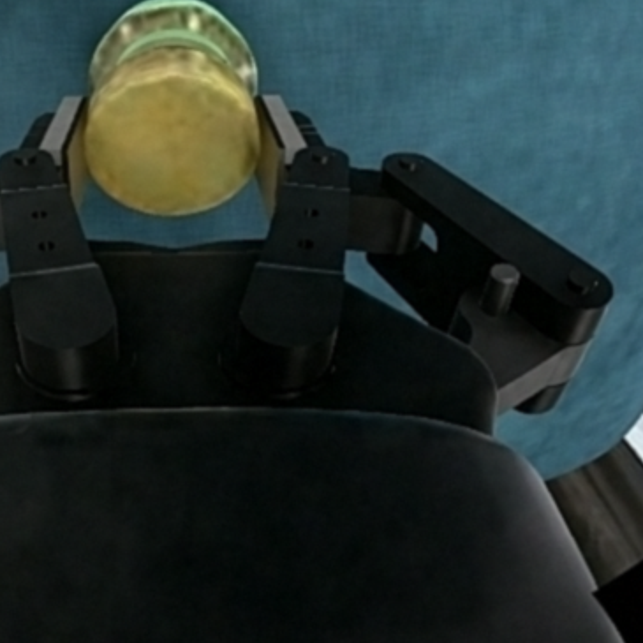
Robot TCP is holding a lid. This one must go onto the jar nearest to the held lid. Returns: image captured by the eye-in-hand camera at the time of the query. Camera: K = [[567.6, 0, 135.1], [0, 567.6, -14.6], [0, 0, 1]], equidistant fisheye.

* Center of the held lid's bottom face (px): [171, 121]
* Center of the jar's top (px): [173, 103]
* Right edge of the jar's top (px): [241, 101]
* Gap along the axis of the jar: 17.0 mm
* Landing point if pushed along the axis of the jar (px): [171, 102]

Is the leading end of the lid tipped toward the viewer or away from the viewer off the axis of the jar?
Toward

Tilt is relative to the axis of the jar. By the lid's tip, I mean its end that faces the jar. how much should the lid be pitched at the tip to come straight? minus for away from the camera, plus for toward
-15°
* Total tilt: 15°
